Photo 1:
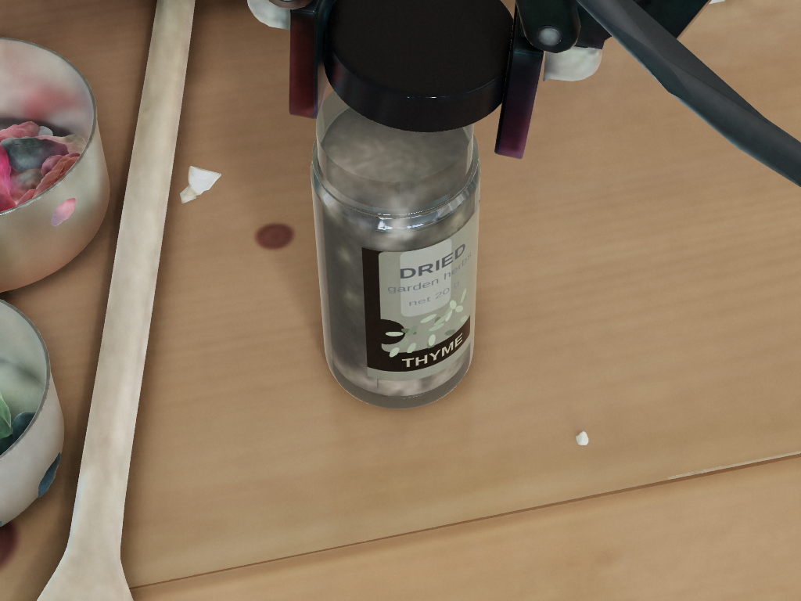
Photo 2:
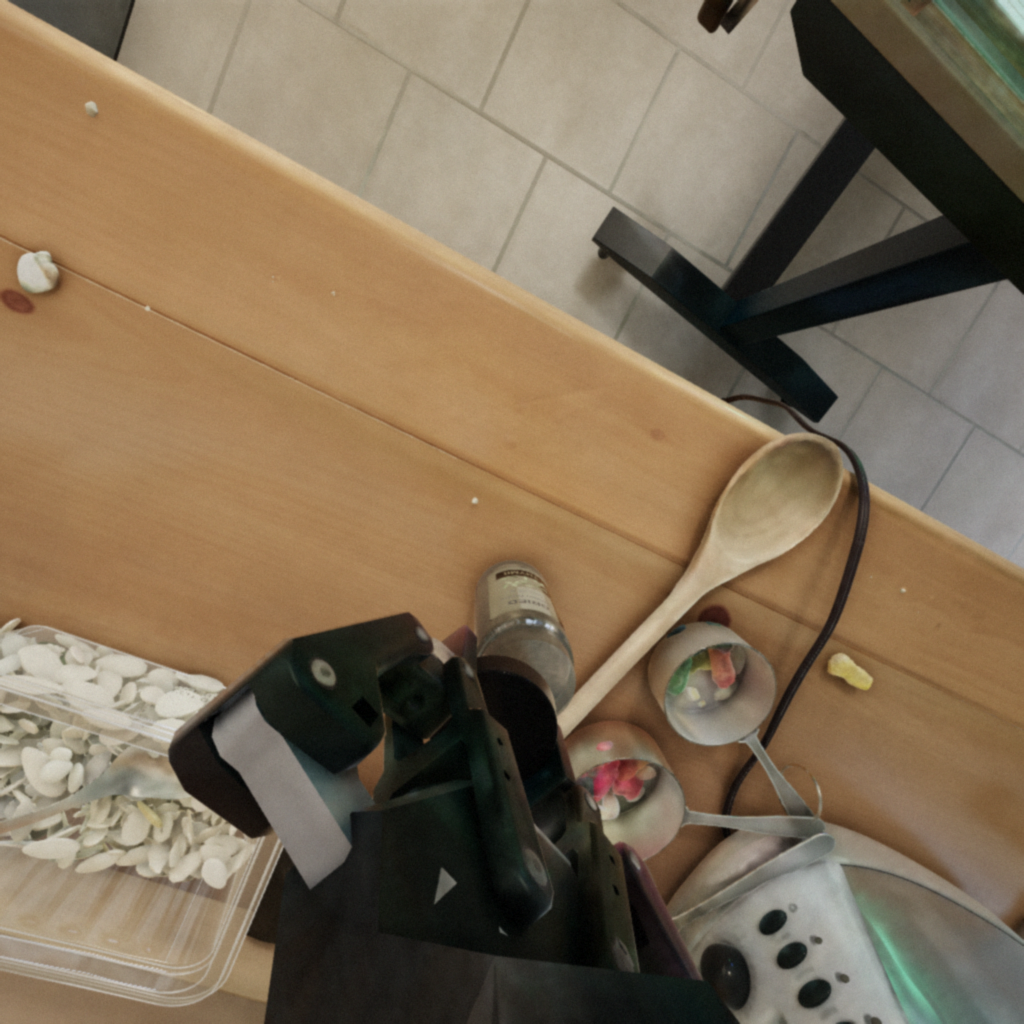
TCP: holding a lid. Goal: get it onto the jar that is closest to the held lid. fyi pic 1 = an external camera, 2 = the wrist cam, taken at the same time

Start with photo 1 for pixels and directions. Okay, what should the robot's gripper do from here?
Swing the lid's back end 5° to the left, pivoting on its leading end. Move the lid 0.006 m to the left and 0.013 m toward the viewer. Then push it straight on.
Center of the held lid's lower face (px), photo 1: x=418, y=64
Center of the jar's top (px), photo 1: x=394, y=123
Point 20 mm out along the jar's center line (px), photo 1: x=393, y=58
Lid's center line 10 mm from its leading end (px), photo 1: x=422, y=31
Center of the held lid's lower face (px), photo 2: x=494, y=712
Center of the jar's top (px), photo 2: x=527, y=684
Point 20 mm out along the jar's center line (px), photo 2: x=534, y=720
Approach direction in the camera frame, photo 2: [-0.07, -0.22, 0.97]
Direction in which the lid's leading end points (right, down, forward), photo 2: [0.00, -0.16, 0.99]
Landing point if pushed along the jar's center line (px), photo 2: x=493, y=702
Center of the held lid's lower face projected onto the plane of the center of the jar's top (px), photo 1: x=418, y=83
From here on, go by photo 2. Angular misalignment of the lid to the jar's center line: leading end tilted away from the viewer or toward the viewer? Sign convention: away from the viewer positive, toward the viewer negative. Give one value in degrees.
4
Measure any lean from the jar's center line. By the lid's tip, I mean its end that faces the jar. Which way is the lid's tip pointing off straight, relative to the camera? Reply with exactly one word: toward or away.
away
